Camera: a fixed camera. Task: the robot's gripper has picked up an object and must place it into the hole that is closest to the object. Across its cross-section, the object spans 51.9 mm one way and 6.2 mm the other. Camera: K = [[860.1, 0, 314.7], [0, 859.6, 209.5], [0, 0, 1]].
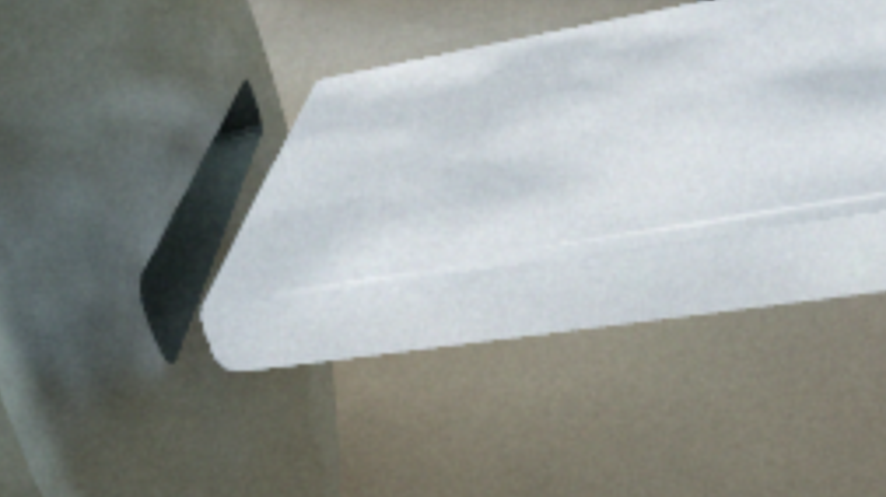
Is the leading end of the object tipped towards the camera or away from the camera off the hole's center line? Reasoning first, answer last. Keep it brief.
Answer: Leading end at [274, 189]
30 mm back along its center line: [613, 130]
If it were straight, that would be at [605, 111]
The difference has a component of 4.8 px towards the camera
At about 2.21 px/mm, that's 4.8 / 2.21 = 2.2 mm
Its rear end leans asin(2.2 / 30) = 4° that way, so its leading end points away from the camera
Answer: away
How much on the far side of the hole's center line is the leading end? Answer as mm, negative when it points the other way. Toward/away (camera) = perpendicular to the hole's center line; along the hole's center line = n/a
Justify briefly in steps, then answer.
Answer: Leading end at [274, 189], hole at [219, 182]
Gap along the axis ≈ 4.8 mm
Pushed straight in, it lands at [225, 201]
Its miss has a component of 1.4 px away from the camera
Scale that way ≈ 2.84 px/mm
Offset = 1.4 / 2.84 = 0.5 mm
Answer: 0.5
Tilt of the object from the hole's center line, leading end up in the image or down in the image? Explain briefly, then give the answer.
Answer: Leading end at [274, 189]
30 mm back along its center line: [613, 130]
If it were straight, that would be at [605, 111]
The difference has a component of 19.5 px down in the image
At about 11.74 px/mm, that's 19.5 / 11.74 = 1.7 mm
Its rear end leans asin(1.7 / 30) = 3° that way, so its leading end points up in the image
Answer: up
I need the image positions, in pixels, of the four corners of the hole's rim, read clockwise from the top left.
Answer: [247, 74], [264, 127], [170, 376], [134, 288]
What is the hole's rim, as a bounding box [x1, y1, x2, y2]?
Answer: [134, 74, 264, 376]
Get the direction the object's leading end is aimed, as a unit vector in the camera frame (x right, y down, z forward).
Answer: [-0.96, 0.16, 0.23]
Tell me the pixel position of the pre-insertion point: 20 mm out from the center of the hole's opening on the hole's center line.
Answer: [432, 130]
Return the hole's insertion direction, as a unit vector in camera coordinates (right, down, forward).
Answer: [-0.96, 0.22, 0.17]
